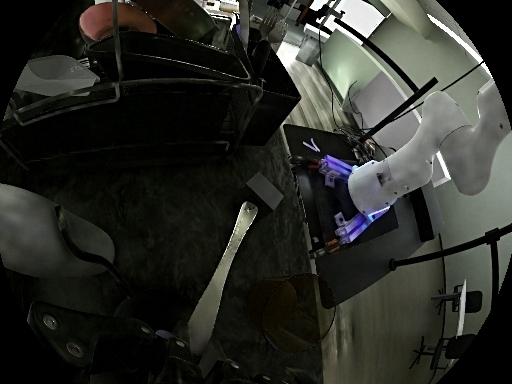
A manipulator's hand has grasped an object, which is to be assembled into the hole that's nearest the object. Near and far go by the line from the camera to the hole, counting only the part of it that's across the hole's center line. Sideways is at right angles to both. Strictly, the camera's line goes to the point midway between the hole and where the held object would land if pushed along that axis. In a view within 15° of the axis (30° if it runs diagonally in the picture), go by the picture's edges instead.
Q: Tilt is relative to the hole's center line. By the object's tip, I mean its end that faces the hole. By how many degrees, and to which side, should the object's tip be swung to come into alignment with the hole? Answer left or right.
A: 10.9 degrees, right

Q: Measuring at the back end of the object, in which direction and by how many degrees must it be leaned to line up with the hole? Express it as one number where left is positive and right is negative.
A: +10.9°

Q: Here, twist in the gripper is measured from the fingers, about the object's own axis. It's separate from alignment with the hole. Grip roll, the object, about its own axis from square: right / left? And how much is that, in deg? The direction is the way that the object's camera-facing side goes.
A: Left, 7.7°

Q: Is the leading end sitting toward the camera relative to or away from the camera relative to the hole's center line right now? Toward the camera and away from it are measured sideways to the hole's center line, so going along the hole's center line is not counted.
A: Toward

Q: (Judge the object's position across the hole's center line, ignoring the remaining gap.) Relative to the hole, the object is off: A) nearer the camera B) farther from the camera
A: A

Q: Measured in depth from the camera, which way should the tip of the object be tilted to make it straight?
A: Toward the camera

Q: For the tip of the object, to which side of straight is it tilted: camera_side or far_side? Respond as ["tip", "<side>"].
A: ["tip", "far_side"]
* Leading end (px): [251, 203]
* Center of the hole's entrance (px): [255, 200]
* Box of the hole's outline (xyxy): [249, 194, 261, 206]
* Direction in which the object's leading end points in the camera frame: [0.22, -0.50, 0.84]
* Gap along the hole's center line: 12.5 mm
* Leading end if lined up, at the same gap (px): [251, 205]
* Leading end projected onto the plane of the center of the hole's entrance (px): [256, 198]
